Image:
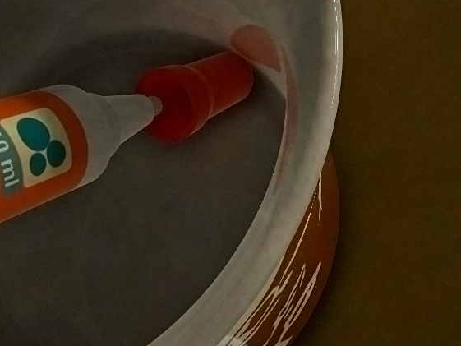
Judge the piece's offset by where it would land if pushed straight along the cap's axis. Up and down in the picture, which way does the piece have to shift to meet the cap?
Down
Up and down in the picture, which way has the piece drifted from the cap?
Up
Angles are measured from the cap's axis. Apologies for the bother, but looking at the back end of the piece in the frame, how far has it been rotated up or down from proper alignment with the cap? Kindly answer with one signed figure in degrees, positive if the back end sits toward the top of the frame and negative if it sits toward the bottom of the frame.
+3°
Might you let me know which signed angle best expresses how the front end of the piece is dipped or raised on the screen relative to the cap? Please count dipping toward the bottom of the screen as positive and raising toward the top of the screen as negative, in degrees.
+3°
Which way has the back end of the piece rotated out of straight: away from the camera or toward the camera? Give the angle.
Toward the camera, 2°
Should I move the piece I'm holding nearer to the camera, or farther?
I should move it farther.
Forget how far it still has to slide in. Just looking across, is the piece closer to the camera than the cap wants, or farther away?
closer
